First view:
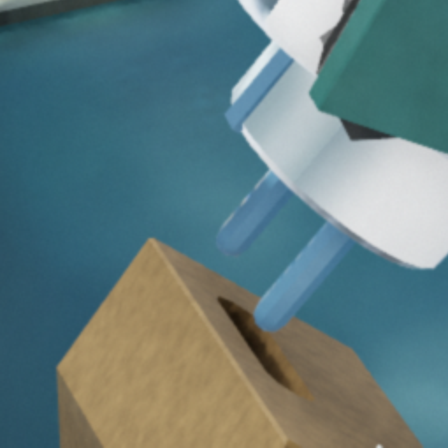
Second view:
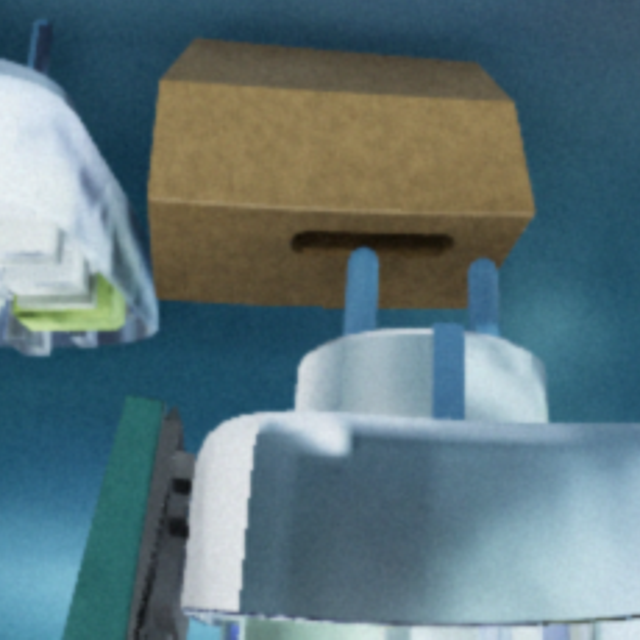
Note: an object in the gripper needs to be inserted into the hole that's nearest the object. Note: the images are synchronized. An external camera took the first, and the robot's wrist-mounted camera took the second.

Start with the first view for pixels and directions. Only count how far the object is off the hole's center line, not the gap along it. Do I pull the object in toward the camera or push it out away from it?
Pull it in toward the camera, 4.0 mm.
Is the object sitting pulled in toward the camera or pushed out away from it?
Pushed out away from the camera, 4.0 mm.
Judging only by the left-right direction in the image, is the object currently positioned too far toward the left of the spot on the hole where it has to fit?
Yes
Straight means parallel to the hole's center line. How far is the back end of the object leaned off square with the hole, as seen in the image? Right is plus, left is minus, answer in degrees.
4.4°
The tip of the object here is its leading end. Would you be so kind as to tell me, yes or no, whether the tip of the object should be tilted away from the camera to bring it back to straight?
No
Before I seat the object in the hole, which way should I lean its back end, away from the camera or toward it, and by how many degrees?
Away from the camera, by 4.2 degrees.
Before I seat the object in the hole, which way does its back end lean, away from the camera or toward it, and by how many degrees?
Toward the camera, by 4.2 degrees.
